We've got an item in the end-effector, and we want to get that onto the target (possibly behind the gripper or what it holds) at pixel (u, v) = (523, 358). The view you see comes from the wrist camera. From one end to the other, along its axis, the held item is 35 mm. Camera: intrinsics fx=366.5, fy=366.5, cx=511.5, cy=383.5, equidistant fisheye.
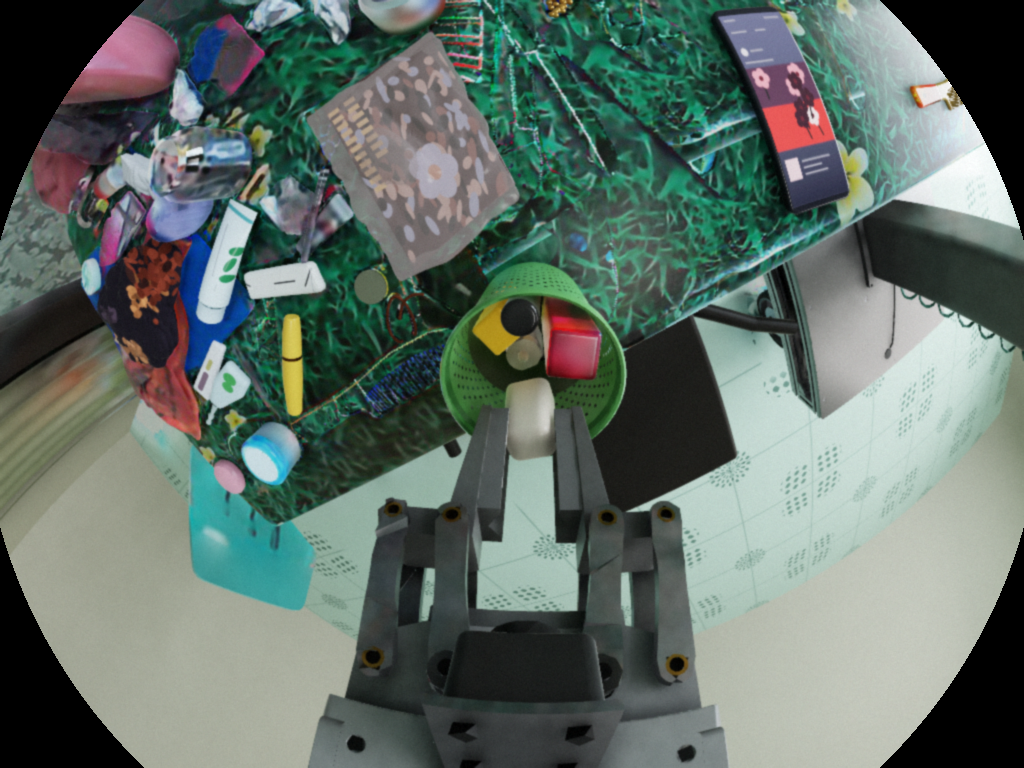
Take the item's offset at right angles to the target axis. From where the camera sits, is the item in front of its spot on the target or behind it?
behind

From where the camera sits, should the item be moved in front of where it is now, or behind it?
in front

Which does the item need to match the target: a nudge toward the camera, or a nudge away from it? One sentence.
It needs a nudge toward the camera.

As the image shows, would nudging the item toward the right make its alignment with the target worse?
Yes

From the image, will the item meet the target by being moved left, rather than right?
Yes

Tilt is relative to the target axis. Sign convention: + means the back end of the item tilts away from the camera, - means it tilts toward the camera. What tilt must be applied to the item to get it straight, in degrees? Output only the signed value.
-13
